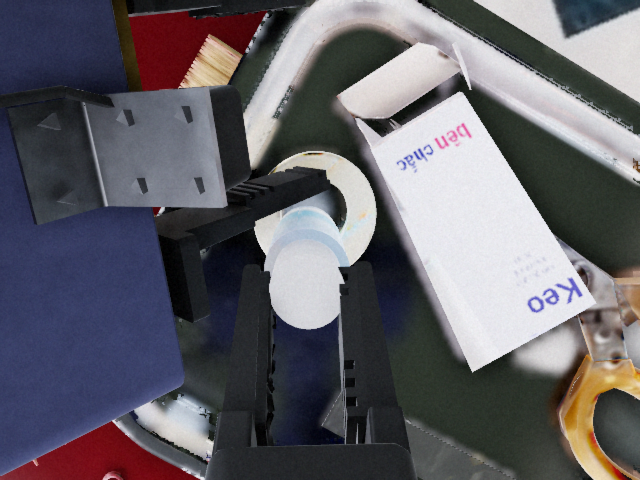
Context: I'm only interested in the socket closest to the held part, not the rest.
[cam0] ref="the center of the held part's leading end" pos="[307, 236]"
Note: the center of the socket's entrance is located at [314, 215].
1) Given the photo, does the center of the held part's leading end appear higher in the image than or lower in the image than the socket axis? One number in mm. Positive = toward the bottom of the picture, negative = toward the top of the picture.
4
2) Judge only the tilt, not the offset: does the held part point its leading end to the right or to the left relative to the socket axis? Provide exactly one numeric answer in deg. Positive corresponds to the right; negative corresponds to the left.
1
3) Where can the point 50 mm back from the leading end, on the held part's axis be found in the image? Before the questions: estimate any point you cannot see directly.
[307, 262]
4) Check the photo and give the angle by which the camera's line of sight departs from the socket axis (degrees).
6 deg
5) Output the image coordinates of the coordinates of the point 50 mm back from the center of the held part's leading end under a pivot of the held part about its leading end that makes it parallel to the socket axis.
[308, 261]
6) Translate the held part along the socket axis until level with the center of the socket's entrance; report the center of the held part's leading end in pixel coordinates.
[306, 226]
